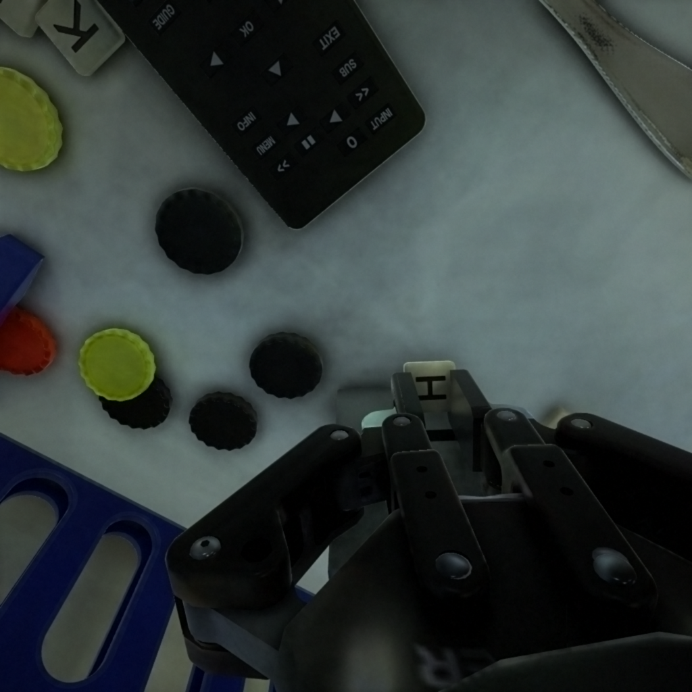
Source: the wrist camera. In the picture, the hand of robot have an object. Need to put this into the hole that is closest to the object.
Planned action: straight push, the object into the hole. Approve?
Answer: No. Swing the object's tail end 4.2° to the right and 26.3° toward the viewer, pivoting on its leading end. Then guide it straight in.
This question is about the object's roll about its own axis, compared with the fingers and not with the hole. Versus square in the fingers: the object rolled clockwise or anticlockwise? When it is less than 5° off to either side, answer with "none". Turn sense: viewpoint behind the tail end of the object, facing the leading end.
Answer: none
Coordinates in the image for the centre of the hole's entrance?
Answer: (430, 435)
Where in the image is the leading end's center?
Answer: (430, 411)
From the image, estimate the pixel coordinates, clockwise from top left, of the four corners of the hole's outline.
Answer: (403, 431), (455, 429), (458, 440), (405, 442)
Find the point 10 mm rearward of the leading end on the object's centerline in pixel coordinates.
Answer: (429, 385)
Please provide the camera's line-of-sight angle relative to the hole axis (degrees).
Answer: 49.6
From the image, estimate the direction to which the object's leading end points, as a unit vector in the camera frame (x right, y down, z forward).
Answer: [0.04, 1.00, 0.04]
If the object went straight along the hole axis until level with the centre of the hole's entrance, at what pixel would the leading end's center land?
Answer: (429, 435)
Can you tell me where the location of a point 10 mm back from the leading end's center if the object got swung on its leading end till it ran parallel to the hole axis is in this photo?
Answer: (431, 390)
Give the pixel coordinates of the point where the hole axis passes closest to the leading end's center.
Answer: (431, 411)
